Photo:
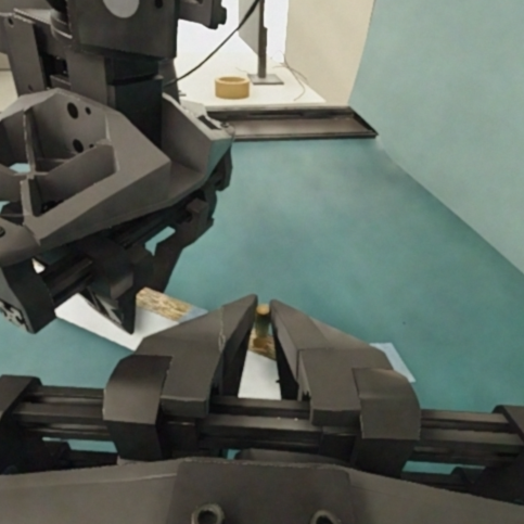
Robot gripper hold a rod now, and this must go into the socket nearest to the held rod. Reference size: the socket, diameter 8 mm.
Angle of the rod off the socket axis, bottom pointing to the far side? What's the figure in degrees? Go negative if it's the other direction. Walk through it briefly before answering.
If it were straight, the rod would be seen about 41° from end-on
It's seen about 30° from end-on
Its rear end leans 41 - 30 = 11° to the near side, so its bottom points to the far side
Answer: +11

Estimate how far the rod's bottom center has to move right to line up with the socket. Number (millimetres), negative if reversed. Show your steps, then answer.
Bottom at [261, 334], socket at [259, 342]
Gap along the axis ≈ 3.4 mm
Pushed straight in, it lands at [261, 338]
Its miss has a component of 1.0 px right
Scale that way ≈ 1.82 px/mm
Offset = 1.0 / 1.82 = 0.5 mm
Answer: -0.5

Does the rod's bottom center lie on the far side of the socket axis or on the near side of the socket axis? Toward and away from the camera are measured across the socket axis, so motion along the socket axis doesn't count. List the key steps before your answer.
Bottom at [261, 334], socket at [259, 342]
Gap along the axis ≈ 3.4 mm
Pushed straight in, it lands at [261, 338]
Its miss has a component of 4.6 px to the far side
Scale that way ≈ 1.41 px/mm
Offset = 4.6 / 1.41 = 3.3 mm
Answer: far side

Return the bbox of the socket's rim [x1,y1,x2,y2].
[252, 336, 267, 348]

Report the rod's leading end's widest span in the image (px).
13

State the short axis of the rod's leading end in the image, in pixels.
11

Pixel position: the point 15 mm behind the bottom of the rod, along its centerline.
[262, 319]

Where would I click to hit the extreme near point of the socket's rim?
[259, 348]

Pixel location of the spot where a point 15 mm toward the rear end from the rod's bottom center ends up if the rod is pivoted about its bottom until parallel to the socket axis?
[262, 315]
